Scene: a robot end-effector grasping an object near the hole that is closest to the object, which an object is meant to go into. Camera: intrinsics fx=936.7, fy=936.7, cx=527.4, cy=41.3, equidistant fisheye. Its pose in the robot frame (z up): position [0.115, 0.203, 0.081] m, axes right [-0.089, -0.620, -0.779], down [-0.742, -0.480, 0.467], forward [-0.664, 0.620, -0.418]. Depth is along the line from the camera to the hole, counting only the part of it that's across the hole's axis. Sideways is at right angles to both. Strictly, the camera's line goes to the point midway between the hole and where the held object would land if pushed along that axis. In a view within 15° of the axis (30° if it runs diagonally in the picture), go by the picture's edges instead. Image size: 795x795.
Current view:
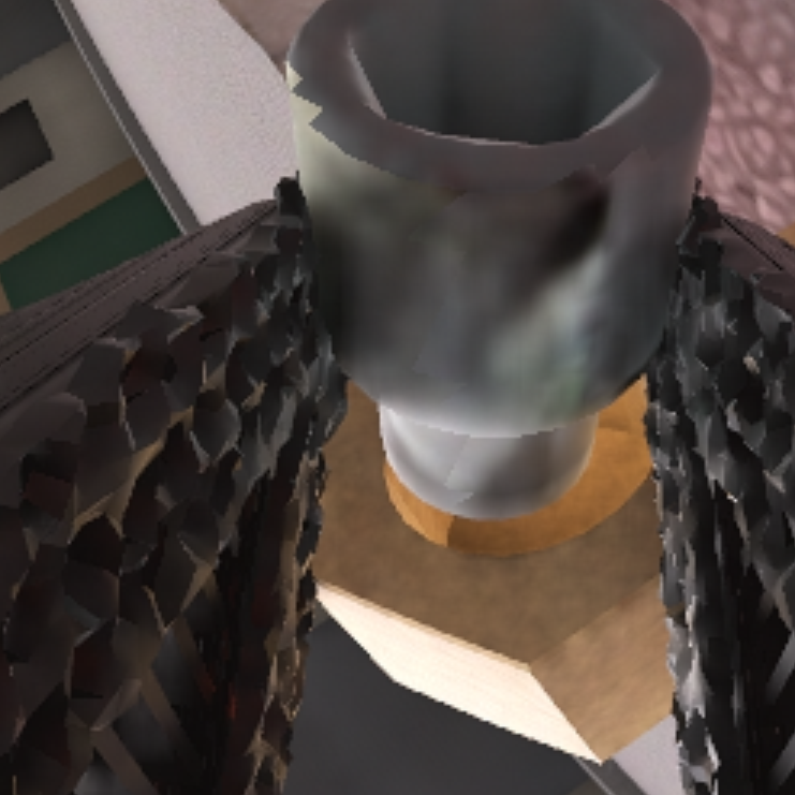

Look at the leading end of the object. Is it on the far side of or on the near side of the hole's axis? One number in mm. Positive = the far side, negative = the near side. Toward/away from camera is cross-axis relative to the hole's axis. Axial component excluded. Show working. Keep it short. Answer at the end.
Leading end at (488, 433), hole at (521, 432)
Gap along the axis ≈ 11.0 mm
Pushed straight in, it lands at (522, 498)
Its miss has a component of 60.4 px to the near side
Scale that way ≈ 7.14 px/mm
Offset = 60.4 / 7.14 = 8.5 mm
Answer: -8.5
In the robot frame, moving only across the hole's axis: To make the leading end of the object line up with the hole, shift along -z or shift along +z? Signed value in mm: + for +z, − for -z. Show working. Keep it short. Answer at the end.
Move right ≈ 3.0 mm, along [0.08, -0.24, -0.97]
Move to the far side ≈ 8.5 mm, along [-0.31, 0.91, -0.26]
z: 3.0 × -0.97 + 8.5 × -0.26 = -5.1 mm
Answer: -5.1
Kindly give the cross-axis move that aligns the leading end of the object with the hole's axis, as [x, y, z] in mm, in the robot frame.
[-2.4, 7.0, -5.1]
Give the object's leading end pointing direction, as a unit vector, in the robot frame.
[-0.98, -0.05, 0.21]
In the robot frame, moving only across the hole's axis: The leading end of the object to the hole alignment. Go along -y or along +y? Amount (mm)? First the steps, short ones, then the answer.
Move right ≈ 3.0 mm, along [0.08, -0.24, -0.97]
Move to the far side ≈ 8.5 mm, along [-0.31, 0.91, -0.26]
y: 3.0 × -0.24 + 8.5 × 0.91 = 7.0 mm
Answer: 7.0 mm +y
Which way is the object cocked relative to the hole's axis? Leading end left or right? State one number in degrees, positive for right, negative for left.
-16
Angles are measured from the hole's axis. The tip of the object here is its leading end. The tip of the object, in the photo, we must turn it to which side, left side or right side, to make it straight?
right
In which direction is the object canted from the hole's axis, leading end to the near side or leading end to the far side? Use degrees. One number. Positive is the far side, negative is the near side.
12
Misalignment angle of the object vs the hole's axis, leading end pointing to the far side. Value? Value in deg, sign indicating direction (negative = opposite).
12
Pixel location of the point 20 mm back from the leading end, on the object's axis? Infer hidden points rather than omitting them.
(492, 290)
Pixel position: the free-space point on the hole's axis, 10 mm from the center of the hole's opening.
(492, 372)
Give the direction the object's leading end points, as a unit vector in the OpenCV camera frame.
[-0.05, 0.85, 0.53]
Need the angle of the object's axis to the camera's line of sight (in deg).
34
